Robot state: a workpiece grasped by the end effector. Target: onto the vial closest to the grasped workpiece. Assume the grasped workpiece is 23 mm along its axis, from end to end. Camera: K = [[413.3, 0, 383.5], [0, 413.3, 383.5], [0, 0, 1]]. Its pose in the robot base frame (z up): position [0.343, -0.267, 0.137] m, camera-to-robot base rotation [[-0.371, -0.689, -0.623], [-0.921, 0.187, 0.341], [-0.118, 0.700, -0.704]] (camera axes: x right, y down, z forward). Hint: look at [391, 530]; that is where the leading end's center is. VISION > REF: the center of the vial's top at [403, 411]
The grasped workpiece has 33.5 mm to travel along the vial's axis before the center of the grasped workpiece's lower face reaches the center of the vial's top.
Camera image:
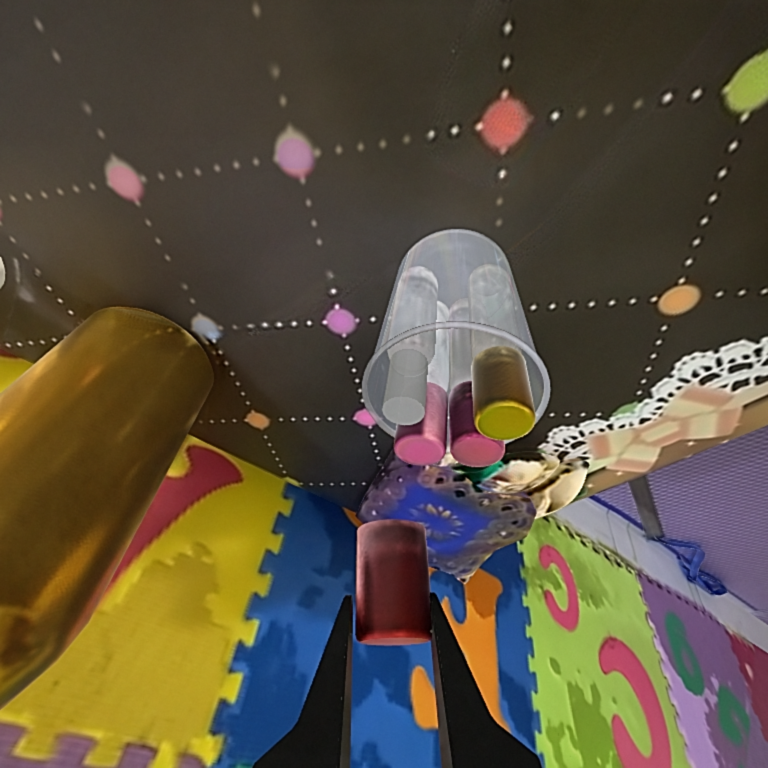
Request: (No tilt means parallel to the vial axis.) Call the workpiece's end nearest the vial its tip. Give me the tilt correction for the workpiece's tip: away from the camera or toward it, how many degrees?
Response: Away from the camera, 7.1°
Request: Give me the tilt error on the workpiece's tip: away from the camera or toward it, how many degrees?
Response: Toward the camera, 7.1°
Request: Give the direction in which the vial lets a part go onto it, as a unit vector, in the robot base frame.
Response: [0.00, 0.00, -1.00]
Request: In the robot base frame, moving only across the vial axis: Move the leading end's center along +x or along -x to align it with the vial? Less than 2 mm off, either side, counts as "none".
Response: +x
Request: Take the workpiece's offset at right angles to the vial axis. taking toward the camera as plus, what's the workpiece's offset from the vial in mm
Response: -7 mm
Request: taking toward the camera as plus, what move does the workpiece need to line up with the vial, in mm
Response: +7 mm
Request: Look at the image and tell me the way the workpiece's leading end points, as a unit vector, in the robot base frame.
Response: [0.17, 0.08, -0.98]
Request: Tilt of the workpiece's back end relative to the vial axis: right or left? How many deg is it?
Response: right, 8.2°
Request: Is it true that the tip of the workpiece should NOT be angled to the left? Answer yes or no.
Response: yes
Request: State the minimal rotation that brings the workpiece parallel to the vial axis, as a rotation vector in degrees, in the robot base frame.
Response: [-5, 10, 0]
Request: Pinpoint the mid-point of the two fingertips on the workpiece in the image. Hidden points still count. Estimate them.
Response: [392, 594]
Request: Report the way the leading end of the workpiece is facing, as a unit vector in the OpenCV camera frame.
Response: [-0.02, -0.79, 0.61]
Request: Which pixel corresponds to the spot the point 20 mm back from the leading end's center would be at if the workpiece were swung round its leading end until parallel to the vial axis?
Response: [381, 620]
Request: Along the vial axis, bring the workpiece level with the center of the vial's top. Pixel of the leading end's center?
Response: [402, 425]
